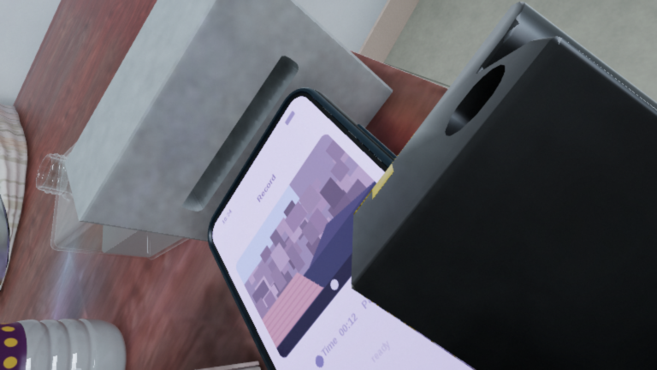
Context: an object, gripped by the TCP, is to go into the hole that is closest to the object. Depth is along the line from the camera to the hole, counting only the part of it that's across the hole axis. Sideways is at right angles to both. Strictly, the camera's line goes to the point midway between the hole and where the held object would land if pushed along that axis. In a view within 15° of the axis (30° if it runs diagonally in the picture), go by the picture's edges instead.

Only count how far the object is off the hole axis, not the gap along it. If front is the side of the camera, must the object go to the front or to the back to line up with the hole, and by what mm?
To the front, 2 mm.
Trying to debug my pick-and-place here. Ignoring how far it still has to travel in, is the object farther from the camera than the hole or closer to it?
Farther
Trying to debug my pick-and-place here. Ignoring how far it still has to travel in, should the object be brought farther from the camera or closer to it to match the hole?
Closer
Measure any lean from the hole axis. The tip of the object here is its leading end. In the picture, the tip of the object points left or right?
right
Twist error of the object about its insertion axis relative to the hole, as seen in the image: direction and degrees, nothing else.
counterclockwise 5°
